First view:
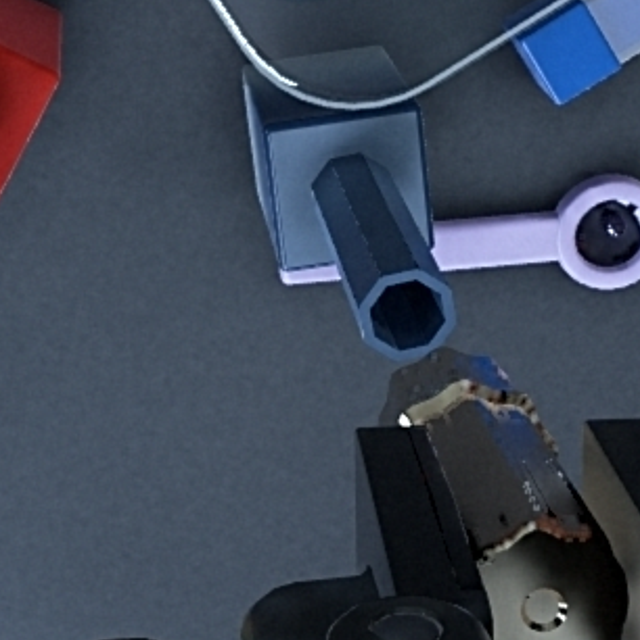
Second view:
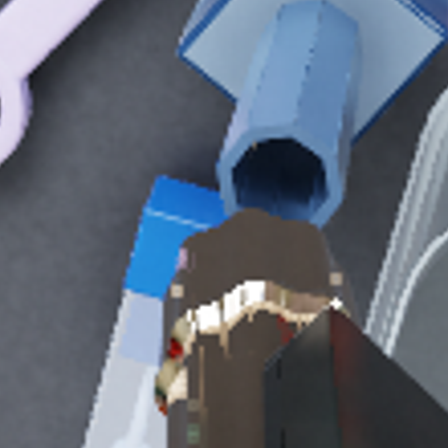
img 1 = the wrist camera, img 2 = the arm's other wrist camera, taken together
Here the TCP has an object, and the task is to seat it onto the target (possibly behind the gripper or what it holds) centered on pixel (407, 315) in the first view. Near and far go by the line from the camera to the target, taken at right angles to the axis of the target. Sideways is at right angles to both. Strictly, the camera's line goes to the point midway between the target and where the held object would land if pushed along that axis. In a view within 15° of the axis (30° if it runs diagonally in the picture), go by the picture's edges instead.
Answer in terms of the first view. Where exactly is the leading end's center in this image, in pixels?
(449, 415)

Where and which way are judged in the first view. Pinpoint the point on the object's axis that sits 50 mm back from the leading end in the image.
(536, 595)

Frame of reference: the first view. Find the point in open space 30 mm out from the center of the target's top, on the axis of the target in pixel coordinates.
(453, 418)

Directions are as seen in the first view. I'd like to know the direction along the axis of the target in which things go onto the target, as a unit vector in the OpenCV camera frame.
[-0.07, -0.29, 0.95]

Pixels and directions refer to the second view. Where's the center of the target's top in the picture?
(280, 183)

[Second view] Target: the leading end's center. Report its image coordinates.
(257, 293)

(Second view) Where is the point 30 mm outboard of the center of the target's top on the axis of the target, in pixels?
(252, 299)

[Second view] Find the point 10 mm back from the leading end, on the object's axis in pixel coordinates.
(262, 347)

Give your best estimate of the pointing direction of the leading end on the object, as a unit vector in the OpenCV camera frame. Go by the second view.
[-0.06, -0.27, 0.96]

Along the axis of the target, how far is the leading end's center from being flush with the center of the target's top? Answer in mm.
29.2 mm

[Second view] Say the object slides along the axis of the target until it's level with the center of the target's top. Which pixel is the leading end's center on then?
(283, 181)

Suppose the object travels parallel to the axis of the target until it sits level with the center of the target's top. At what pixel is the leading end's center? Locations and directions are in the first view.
(404, 315)

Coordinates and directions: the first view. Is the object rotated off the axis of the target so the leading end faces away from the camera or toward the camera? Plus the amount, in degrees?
away, 9 deg

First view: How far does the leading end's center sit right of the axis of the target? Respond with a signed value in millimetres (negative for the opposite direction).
-0.4

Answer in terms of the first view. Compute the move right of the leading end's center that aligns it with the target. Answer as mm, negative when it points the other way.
0.4

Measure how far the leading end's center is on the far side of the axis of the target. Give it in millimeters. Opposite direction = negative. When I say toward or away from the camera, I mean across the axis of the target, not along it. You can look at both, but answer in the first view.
-0.2
